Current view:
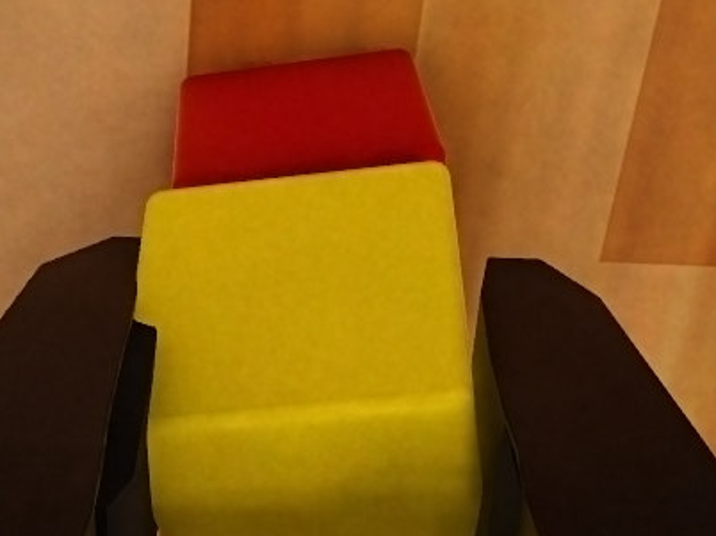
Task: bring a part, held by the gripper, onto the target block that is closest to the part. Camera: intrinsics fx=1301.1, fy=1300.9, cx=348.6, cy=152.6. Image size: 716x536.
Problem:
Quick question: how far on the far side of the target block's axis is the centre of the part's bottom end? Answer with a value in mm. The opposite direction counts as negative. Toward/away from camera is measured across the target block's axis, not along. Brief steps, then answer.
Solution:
Leading end at (317, 269), target block at (323, 281)
Gap along the axis ≈ 6.7 mm
Pushed straight on, it lands at (312, 236)
Its miss has a component of 46.1 px towards the camera
Scale that way ≈ 7.54 px/mm
Offset = 46.1 / 7.54 = 6.1 mm
Answer: -6.1
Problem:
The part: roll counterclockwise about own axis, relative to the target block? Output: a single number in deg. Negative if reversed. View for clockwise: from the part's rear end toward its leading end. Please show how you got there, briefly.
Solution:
Across its leading end, its midline runs from (178, 284) to (459, 255)
Matched to the target block, that would run from (177, 279) to (459, 260)
So it's rolled about 3° counterclockwise
Answer: 3
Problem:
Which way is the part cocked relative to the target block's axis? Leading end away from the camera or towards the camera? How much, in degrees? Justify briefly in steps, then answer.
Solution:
If it were straight, the part would be seen about 34° from end-on
It's seen about 48° from end-on
Its rear end leans 48 - 34 = 14° away from the camera, so its leading end points towards the camera
Answer: 14° towards
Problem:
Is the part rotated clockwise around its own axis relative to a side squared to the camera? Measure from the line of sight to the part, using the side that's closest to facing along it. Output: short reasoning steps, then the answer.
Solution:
Across its leading end, its midline runs from (178, 284) to (459, 255)
Square to the camera, that would run from (175, 270) to (459, 269)
So it's rolled about 9° counterclockwise
Answer: No
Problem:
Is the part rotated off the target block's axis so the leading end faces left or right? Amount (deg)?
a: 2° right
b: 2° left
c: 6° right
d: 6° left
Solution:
c
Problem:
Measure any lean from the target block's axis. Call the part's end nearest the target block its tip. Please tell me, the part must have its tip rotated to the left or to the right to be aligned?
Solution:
To the left.
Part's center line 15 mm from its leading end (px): (317, 384)
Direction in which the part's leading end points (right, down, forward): [-0.02, -0.68, 0.73]
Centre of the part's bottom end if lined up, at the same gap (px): (328, 316)
